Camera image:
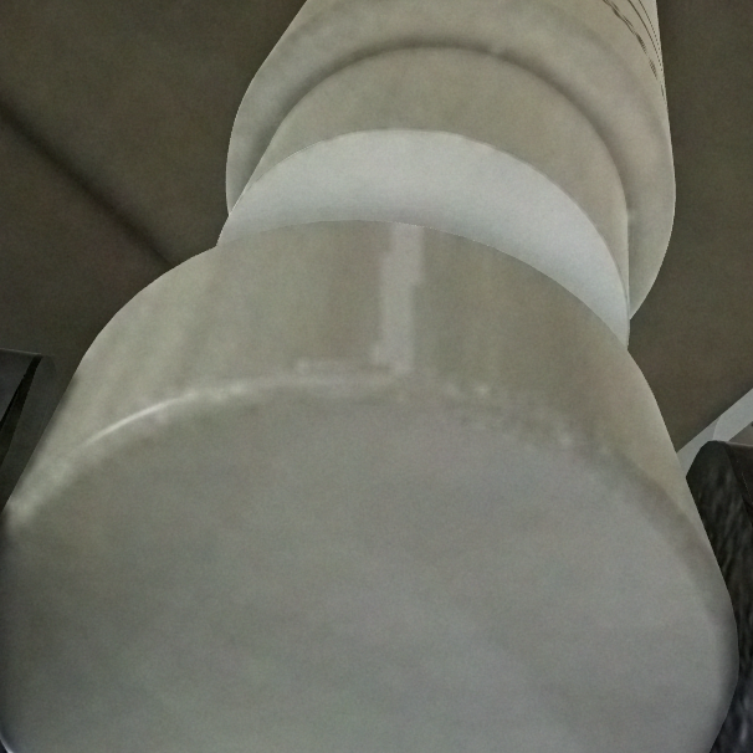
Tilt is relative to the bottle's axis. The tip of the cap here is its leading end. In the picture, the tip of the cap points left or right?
left
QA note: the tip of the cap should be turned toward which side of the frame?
Right
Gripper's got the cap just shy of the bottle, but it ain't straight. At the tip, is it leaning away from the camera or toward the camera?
Away
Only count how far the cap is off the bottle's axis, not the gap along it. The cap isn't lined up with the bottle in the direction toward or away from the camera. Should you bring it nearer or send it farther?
Farther
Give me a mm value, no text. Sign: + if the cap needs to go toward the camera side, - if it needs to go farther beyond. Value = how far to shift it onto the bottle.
-2.5
